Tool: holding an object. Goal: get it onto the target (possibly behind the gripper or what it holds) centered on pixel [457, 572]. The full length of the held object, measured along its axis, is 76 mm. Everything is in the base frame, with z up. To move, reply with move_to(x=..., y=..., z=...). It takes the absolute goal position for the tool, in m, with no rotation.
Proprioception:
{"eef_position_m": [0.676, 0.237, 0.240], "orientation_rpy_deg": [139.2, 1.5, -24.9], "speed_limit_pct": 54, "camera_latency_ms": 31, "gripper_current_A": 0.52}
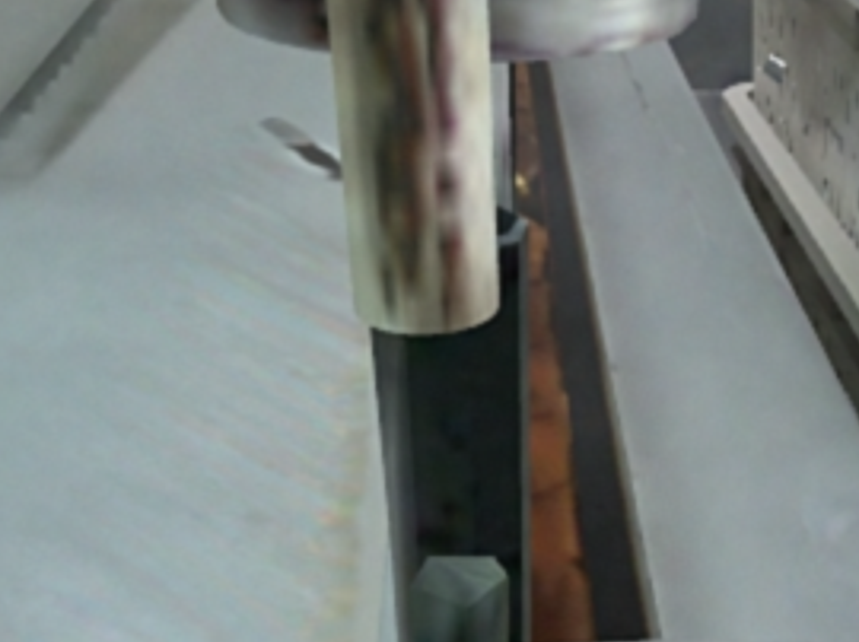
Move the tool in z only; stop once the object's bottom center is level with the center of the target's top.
move_to(x=0.676, y=0.237, z=0.218)
